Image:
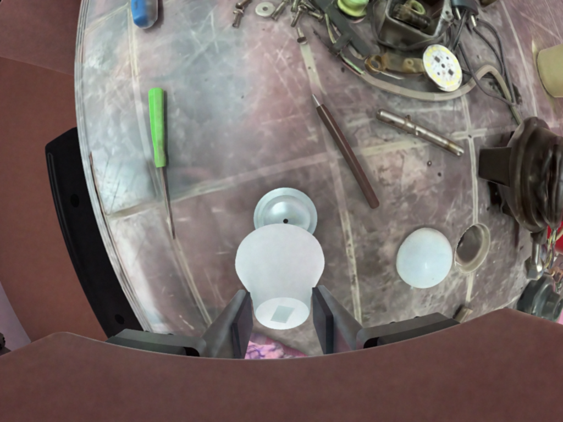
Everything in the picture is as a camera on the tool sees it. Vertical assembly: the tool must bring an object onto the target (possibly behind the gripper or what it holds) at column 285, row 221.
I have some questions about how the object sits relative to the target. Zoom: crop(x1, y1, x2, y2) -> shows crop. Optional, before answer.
crop(210, 180, 370, 340)
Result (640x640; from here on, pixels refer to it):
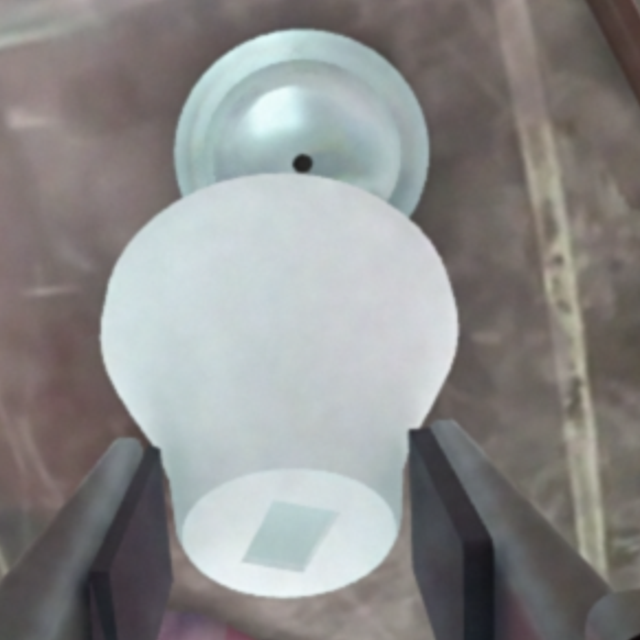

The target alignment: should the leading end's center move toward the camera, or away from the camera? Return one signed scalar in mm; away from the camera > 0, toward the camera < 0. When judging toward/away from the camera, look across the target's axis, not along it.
-18

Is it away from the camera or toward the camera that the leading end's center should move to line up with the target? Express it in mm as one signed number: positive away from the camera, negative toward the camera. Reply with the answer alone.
-18

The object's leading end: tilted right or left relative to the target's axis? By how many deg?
left, 1.1°

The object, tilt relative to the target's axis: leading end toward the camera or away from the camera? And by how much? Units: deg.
toward, 14.6°
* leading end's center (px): (278, 317)
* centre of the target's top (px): (302, 164)
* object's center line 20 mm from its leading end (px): (282, 399)
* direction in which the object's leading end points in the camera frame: [-0.04, -0.46, 0.89]
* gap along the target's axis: 31 mm
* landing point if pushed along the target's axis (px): (278, 252)
